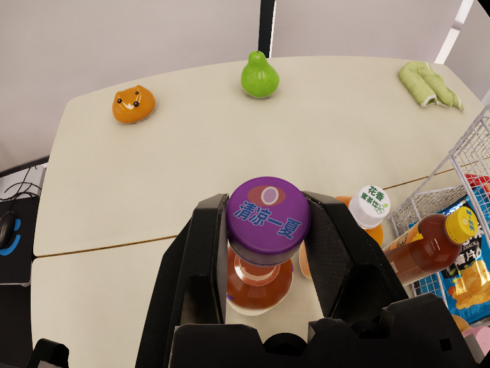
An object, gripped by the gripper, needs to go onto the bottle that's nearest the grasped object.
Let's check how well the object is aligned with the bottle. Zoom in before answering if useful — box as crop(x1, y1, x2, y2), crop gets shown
crop(200, 160, 350, 310)
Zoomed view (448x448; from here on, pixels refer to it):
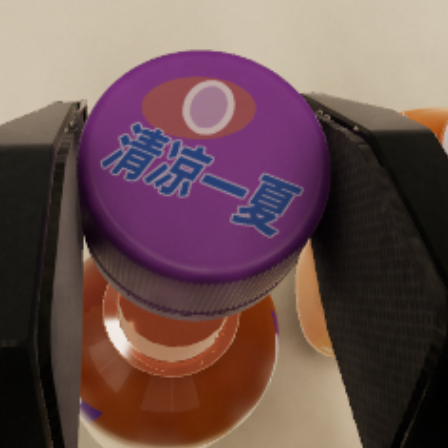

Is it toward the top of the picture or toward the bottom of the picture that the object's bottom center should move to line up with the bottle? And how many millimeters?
up, 6.1 mm

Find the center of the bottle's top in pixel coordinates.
[175, 290]

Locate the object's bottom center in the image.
[193, 213]

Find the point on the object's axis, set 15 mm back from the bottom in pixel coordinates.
[204, 165]

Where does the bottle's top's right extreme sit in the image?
[233, 289]

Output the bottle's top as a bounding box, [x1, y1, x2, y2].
[117, 236, 233, 347]

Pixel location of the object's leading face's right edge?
[301, 211]

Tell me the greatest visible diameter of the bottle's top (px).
116 px

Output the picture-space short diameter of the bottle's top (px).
110 px

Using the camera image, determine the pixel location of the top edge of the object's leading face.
[189, 115]

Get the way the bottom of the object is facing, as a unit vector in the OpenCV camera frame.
[-0.01, 0.53, 0.85]

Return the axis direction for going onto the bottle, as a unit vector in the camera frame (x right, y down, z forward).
[0.00, 0.53, 0.85]

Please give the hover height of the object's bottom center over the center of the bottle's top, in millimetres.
59.6 mm

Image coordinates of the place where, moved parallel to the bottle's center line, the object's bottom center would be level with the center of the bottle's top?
[172, 318]
